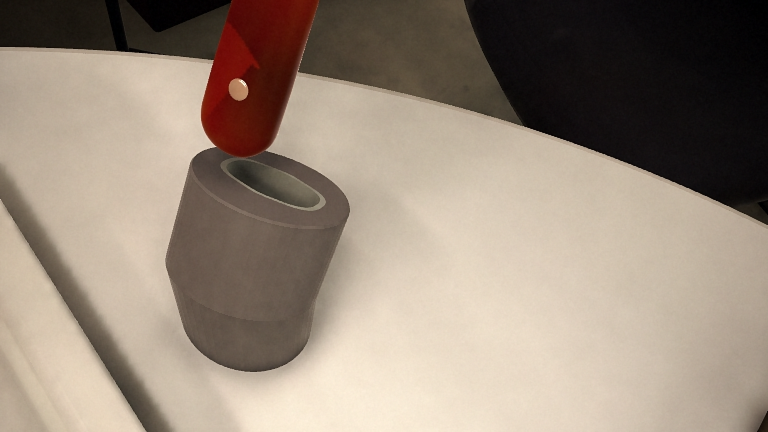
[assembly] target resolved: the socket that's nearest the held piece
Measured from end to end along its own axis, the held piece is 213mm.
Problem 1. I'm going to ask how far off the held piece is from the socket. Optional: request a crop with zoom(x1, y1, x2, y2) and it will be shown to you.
zoom(20, 0, 350, 330)
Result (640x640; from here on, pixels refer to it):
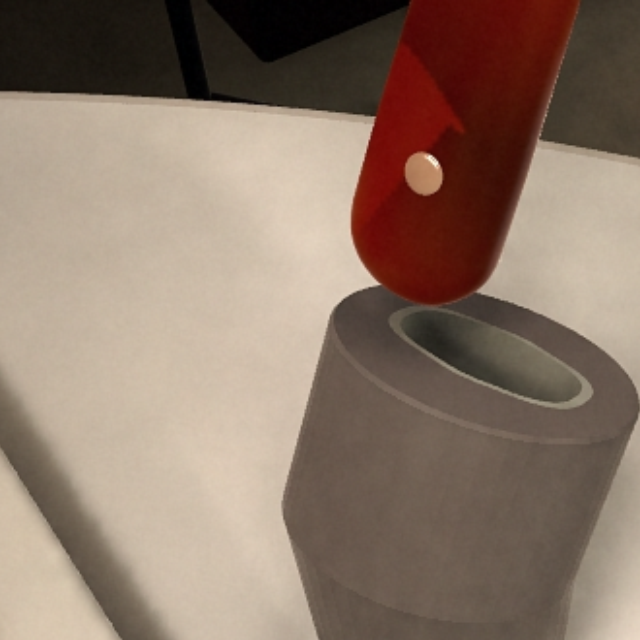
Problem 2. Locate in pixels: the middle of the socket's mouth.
[492, 355]
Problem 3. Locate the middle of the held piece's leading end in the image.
[406, 296]
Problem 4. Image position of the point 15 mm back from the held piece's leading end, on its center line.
[442, 177]
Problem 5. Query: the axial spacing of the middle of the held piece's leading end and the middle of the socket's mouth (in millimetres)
4.3
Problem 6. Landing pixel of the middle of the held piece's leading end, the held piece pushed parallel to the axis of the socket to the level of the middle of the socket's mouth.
[397, 328]
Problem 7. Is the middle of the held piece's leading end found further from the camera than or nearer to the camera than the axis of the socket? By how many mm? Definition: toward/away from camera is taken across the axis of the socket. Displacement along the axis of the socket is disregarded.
0.7 mm nearer
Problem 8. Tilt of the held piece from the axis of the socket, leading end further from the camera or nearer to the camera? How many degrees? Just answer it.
0.5 degrees further
